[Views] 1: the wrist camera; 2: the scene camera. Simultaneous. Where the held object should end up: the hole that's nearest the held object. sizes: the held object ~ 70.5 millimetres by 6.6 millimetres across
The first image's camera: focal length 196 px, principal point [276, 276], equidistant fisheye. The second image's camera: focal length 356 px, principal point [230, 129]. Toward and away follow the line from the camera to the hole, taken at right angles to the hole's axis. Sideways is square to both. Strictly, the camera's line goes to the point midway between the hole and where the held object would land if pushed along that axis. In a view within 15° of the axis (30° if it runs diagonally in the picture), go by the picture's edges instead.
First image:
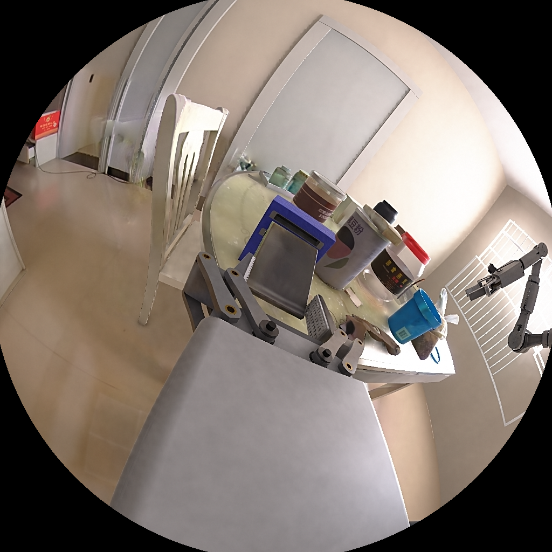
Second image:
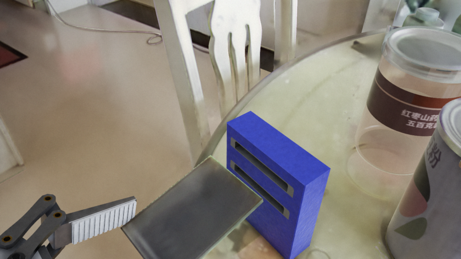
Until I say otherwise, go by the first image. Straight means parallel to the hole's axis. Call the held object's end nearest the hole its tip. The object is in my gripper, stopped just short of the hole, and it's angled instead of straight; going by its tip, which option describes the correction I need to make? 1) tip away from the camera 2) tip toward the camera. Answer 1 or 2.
1

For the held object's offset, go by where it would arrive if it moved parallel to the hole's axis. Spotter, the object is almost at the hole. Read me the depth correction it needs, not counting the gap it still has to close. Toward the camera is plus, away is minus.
-2.4 mm
